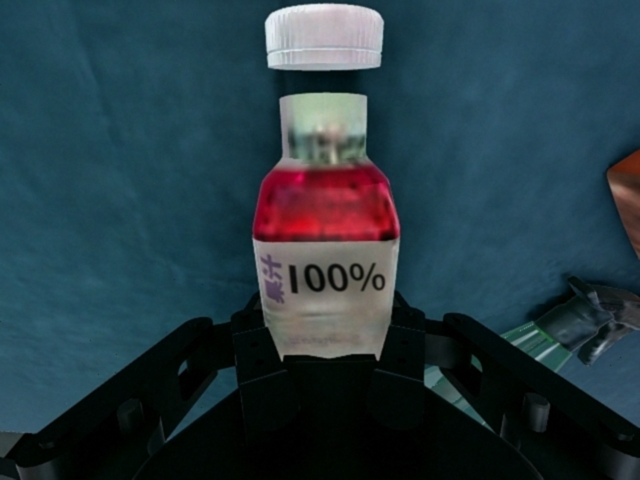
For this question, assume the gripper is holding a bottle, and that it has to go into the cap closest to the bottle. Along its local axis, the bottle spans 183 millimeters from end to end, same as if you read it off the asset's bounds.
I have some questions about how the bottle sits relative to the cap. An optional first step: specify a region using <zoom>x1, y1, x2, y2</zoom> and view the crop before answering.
<zoom>170, 0, 520, 350</zoom>
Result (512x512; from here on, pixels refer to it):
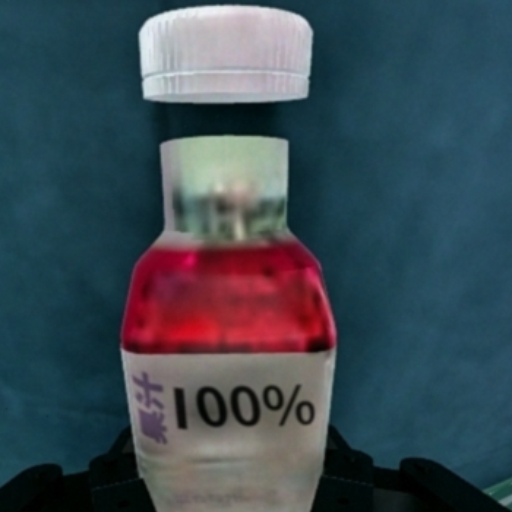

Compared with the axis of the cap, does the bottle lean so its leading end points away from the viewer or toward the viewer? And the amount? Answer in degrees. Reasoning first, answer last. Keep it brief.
If it were straight, the bottle would be seen about 92° from end-on
It's seen about 85° from end-on
Its rear end leans 92 - 85 = 7° toward the viewer, so its leading end points away from the viewer
Answer: Away, 7°

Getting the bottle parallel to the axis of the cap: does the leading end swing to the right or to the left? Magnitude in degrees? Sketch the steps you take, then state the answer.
Leading end at (224, 143)
50 mm back along its center line: (226, 322)
If it were straight, that would be at (222, 314)
The difference has a component of 3.9 px to the right
At about 3.04 px/mm, that's 3.9 / 3.04 = 1.3 mm
Its rear end leans asin(1.3 / 50) = 1° that way, so its leading end points to the left
Answer: Right, 1°
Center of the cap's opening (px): (225, 97)
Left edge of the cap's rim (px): (153, 97)
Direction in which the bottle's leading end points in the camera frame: [-0.02, -0.91, -0.42]
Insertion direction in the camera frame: [0.00, -0.85, -0.53]
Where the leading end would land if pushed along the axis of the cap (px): (224, 98)
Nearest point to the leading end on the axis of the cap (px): (225, 143)
